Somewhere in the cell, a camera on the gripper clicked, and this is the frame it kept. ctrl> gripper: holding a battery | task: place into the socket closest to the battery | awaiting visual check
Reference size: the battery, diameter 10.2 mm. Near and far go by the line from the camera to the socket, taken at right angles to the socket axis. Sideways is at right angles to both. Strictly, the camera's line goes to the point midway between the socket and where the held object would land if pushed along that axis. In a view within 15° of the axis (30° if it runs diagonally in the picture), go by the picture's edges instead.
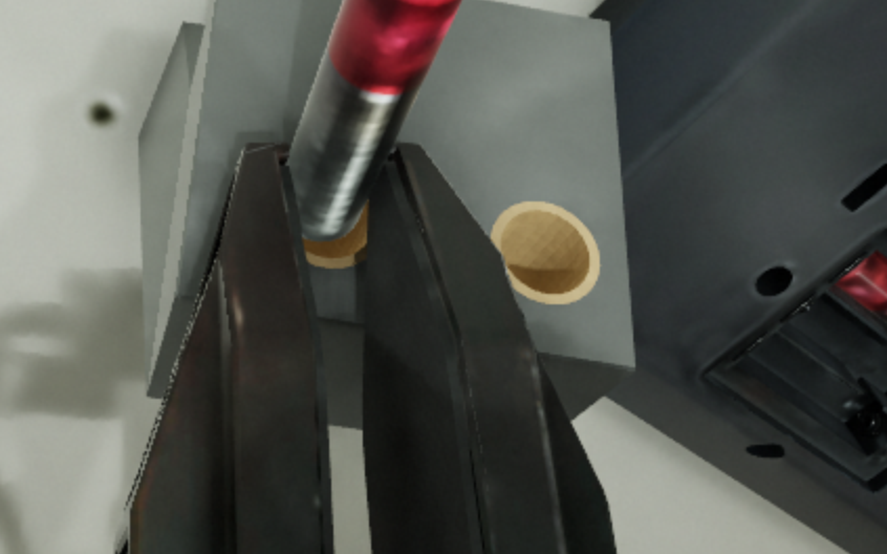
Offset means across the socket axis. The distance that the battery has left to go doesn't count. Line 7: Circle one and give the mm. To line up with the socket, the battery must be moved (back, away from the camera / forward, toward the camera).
Back, away from the camera, 1.7 mm
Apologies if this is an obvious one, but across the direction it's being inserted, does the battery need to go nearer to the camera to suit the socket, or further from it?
further
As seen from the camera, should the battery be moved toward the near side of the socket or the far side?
far
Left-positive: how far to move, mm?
-1.7 mm
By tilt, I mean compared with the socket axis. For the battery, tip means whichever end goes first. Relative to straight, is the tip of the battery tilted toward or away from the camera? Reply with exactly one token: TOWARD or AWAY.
TOWARD
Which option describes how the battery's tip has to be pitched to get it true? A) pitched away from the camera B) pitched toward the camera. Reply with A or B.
A
